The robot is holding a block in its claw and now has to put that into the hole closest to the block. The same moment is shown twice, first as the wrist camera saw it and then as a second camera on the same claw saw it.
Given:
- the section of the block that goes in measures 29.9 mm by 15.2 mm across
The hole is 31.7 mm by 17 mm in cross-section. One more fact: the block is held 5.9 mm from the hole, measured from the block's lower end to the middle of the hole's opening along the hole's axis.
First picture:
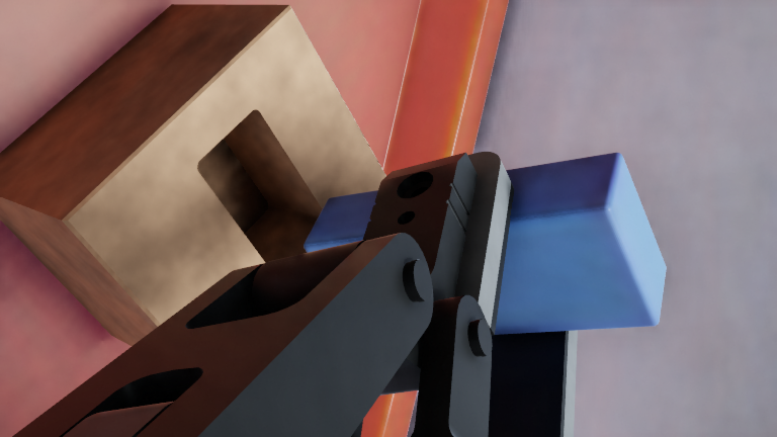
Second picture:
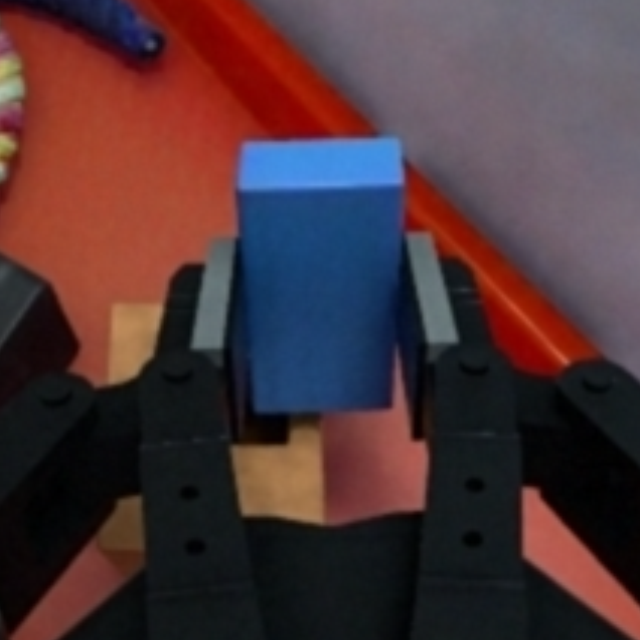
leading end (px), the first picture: (348, 271)
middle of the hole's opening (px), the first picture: (267, 196)
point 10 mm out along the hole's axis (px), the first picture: (300, 204)
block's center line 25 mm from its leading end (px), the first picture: (455, 257)
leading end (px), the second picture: (323, 388)
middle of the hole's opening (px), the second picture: (217, 409)
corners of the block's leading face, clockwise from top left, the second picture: (256, 365), (389, 361), (394, 411), (253, 415)
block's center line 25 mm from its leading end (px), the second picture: (321, 305)
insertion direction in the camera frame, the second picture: [-0.02, 0.63, 0.78]
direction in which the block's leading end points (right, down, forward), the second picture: [0.04, 0.87, 0.49]
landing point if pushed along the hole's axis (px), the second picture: (322, 397)
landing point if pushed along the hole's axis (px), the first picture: (329, 265)
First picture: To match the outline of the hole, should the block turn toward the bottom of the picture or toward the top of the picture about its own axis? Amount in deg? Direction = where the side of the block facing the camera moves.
2 degrees down
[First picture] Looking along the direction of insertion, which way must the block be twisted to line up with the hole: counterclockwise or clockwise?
counterclockwise
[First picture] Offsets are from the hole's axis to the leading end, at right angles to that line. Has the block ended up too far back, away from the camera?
Yes
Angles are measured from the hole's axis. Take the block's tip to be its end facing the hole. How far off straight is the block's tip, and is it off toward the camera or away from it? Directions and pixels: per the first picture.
10°, toward the camera
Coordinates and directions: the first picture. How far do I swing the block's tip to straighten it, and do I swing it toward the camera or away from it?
10°, away from the camera
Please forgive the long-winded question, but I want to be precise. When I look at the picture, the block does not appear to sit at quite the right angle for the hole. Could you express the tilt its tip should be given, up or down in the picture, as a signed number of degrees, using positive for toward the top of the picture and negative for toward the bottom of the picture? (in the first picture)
+20°
